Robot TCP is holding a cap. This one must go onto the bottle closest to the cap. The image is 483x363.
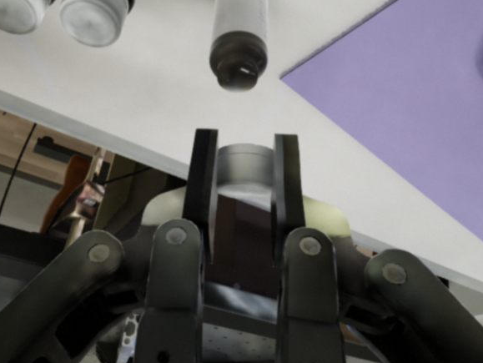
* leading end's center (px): [246, 154]
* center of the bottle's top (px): [237, 78]
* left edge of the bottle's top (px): [216, 78]
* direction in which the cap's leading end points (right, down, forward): [0.08, -0.94, 0.33]
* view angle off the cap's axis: 70°
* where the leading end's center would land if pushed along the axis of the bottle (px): [248, 79]

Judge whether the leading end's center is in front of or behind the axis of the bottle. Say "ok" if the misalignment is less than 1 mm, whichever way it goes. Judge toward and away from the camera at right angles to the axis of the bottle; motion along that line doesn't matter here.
ok

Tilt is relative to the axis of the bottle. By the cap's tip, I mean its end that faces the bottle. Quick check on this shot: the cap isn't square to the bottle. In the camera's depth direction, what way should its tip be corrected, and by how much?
Away from the camera, 15°

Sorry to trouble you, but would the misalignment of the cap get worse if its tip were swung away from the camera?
No
